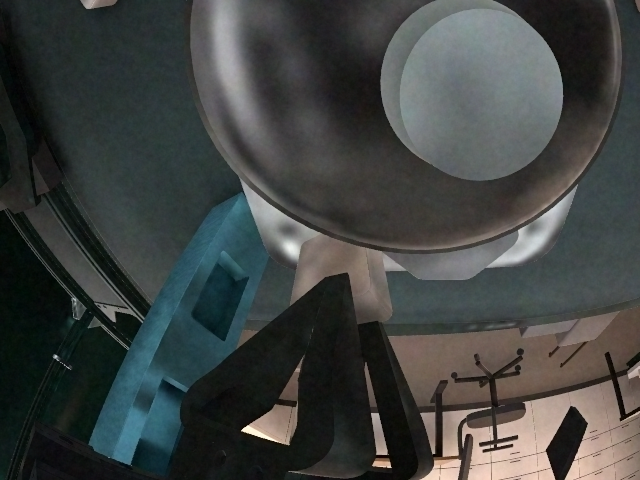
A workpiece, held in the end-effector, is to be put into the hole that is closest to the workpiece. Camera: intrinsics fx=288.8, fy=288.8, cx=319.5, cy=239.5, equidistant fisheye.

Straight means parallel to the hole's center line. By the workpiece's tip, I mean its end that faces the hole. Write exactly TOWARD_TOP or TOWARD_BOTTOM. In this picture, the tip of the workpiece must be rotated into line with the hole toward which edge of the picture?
TOWARD_TOP
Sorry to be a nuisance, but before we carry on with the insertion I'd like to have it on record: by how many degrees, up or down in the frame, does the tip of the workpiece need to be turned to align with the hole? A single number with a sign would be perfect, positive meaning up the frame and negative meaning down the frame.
+4°
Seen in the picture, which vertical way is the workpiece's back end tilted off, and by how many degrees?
Up, 4°
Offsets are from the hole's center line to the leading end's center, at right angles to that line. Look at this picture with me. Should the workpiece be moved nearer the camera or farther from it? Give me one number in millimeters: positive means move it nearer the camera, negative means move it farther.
+12.4 mm
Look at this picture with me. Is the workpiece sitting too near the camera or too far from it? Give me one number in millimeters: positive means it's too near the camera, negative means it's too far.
-12.4 mm
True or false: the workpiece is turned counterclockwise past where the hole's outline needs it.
True
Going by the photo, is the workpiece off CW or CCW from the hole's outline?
It's off 2° CCW.
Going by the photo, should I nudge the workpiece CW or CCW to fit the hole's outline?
Nudge it 2° CW.
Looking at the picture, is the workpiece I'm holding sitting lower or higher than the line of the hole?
lower
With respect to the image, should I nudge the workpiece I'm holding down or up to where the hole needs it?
up
